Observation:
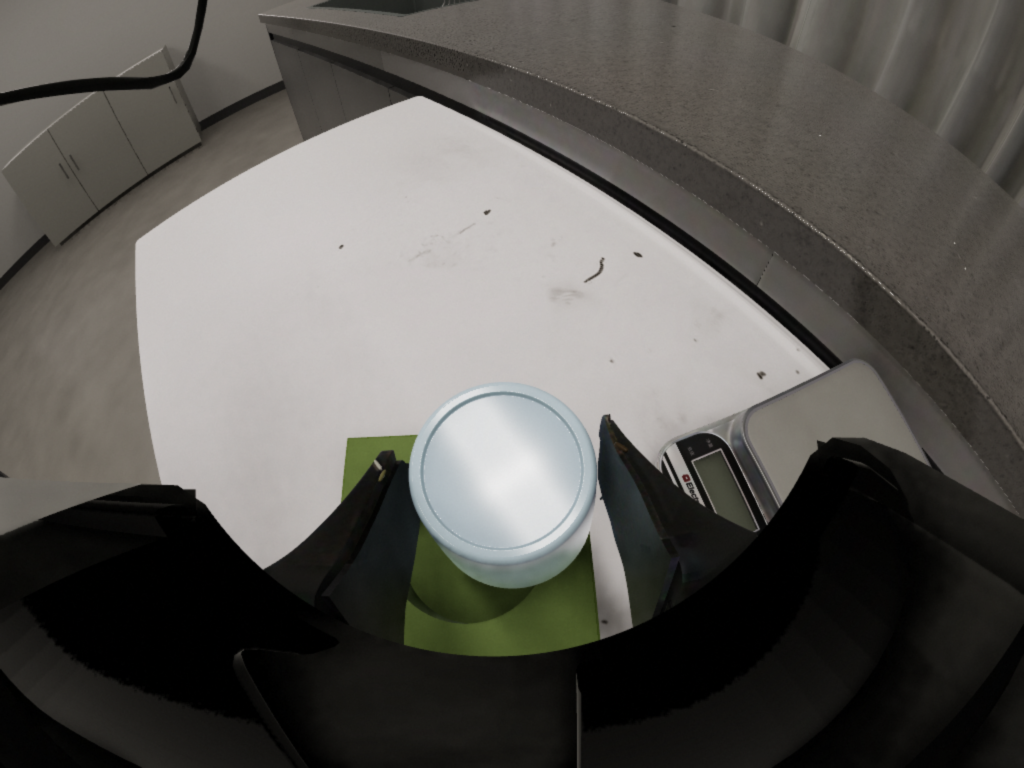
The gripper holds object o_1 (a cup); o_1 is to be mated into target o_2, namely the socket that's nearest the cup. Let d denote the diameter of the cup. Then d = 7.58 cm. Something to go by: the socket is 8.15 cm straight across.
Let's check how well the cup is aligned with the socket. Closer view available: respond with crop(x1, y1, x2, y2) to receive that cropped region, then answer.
crop(300, 288, 780, 768)
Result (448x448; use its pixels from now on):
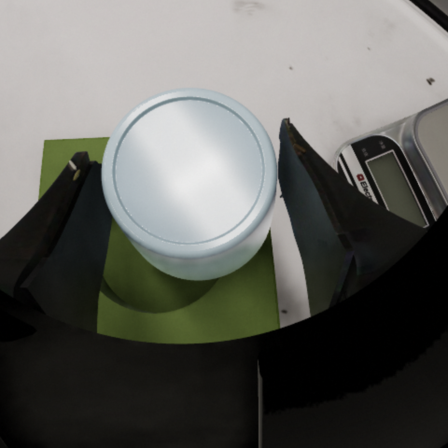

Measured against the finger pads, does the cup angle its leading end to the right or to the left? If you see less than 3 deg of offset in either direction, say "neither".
neither

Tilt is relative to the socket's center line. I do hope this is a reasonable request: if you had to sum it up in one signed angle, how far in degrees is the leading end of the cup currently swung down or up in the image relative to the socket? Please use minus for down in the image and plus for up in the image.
+7°

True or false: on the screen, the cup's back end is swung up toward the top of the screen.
False

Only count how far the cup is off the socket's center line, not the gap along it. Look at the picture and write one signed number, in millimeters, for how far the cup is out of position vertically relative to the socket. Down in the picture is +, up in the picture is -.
-14 mm

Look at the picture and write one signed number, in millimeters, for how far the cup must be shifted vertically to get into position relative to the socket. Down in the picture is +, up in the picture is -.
+14 mm

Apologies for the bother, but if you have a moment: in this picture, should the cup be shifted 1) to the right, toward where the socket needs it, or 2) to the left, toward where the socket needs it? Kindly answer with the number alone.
2

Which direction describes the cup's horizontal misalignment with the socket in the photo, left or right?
Right

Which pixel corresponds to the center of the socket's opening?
[153, 235]

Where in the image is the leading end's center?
[197, 204]

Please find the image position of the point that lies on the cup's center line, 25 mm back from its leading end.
[195, 196]

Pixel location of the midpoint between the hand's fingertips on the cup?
[188, 157]

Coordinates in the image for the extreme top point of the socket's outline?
[156, 163]

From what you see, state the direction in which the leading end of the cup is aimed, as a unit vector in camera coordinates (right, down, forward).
[0.04, 0.41, 0.91]

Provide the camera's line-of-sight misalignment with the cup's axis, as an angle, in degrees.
8 deg

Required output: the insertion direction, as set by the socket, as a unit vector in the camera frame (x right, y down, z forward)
[0.04, 0.51, 0.86]

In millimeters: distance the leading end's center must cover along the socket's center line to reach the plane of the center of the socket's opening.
Hard to tell when looking along the axis: probably 4 to 27 mm. A side view would settle it.

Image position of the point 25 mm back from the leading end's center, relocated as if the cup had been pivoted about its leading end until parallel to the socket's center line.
[195, 189]
